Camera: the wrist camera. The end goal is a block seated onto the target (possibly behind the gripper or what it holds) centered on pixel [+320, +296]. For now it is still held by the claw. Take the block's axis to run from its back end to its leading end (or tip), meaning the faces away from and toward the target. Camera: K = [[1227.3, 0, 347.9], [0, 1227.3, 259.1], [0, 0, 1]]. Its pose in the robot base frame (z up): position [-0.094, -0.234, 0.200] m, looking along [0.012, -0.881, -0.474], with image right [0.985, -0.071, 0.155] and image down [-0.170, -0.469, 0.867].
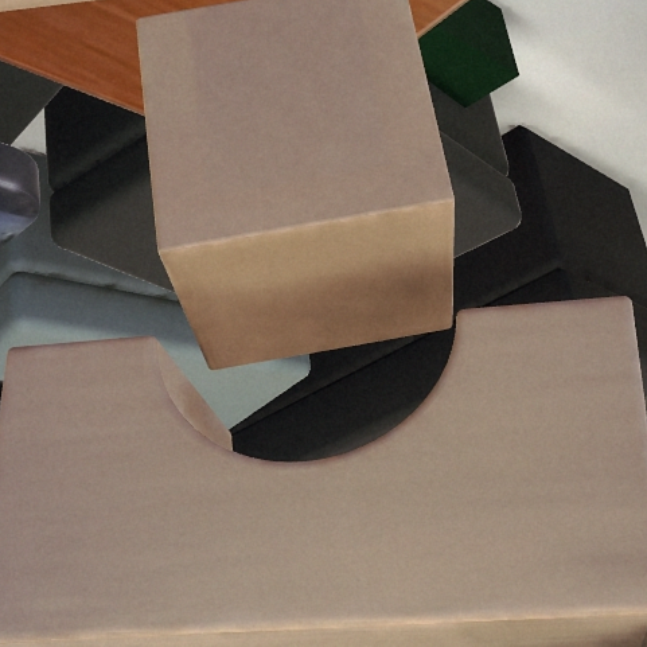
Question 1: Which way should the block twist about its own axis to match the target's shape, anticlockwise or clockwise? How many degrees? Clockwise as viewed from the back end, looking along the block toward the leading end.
clockwise, 7°

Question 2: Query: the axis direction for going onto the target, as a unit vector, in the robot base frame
[0.00, 0.00, -1.00]

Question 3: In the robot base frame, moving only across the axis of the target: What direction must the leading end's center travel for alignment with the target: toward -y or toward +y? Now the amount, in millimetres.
+y, 3 mm

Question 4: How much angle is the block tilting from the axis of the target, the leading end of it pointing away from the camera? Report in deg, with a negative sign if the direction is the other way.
-1

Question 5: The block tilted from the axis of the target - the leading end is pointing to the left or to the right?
right

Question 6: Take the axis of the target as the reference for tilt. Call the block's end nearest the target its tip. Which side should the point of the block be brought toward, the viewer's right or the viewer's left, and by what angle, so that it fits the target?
The viewer's left, 9°

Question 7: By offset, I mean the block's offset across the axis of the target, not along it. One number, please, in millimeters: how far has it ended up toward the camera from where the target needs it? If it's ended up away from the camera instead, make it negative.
-3 mm

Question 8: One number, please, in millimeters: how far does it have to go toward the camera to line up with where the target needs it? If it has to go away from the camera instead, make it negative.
+3 mm

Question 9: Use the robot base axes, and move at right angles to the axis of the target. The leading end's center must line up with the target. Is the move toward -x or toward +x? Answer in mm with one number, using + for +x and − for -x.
0

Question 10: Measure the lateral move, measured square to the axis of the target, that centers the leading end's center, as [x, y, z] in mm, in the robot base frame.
[0.0, 3.4, 0.0]
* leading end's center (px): (334, 376)
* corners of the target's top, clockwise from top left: (153, 252), (458, 199), (456, 332), (208, 375)
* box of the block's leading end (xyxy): [3, 292, 632, 441]
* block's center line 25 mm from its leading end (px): (334, 619)
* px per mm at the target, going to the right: 9.4
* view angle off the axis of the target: 63°
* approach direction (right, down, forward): [-0.16, -0.87, 0.47]
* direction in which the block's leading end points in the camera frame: [-0.01, -0.89, 0.46]
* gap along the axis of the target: 8 mm
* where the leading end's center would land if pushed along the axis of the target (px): (323, 310)
